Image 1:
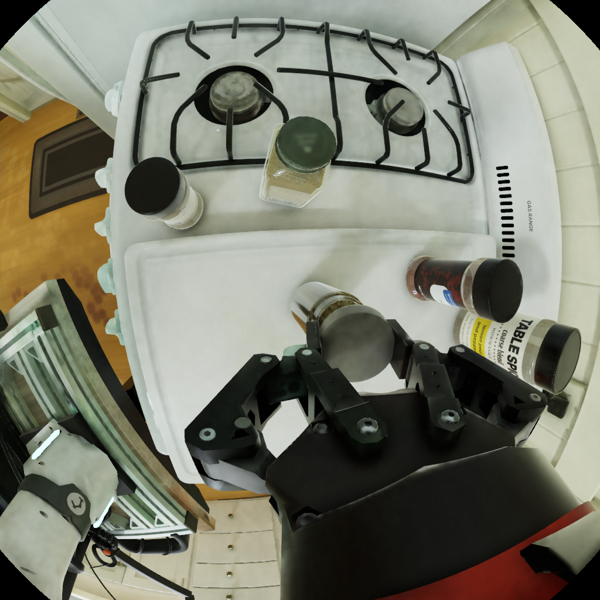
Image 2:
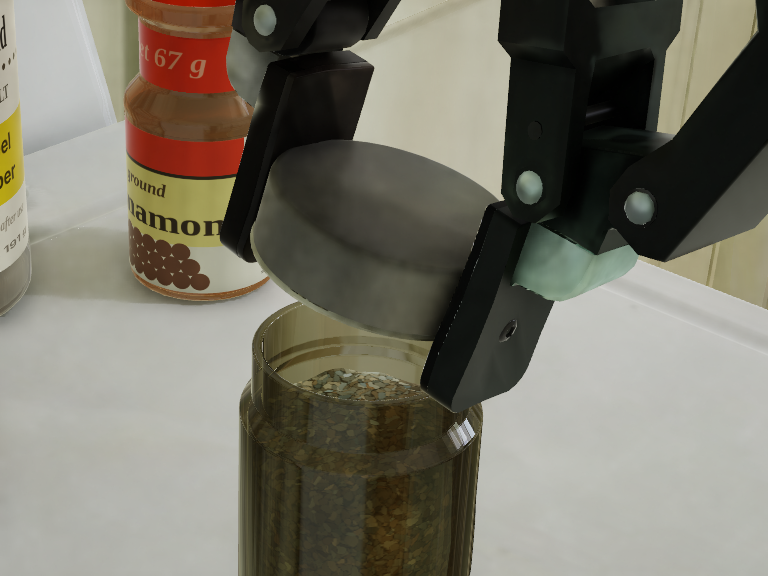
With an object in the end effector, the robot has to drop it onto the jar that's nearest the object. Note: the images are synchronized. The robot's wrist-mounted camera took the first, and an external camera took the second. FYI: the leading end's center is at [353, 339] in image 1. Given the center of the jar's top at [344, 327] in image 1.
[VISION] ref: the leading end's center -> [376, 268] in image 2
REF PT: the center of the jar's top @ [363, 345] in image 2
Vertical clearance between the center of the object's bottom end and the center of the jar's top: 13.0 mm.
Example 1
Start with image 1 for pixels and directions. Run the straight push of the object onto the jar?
Not yet. Tilt the object's tail end 10 deg right and 9 deg up in the image, pivoting on its leading end. Shift the object 1.7 mm left and 4.2 mm up in the image. Then push it straight on.
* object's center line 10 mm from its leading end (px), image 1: [356, 347]
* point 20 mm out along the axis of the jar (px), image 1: [355, 336]
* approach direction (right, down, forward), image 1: [-0.19, -0.16, 0.97]
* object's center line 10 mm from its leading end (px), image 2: [392, 218]
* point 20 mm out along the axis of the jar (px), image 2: [368, 242]
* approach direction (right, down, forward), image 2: [-0.05, 0.88, 0.48]
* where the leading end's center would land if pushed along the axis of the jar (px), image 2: [373, 333]
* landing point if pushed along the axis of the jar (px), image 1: [346, 333]

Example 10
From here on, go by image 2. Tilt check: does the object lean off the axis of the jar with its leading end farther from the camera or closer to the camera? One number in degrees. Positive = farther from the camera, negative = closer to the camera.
1
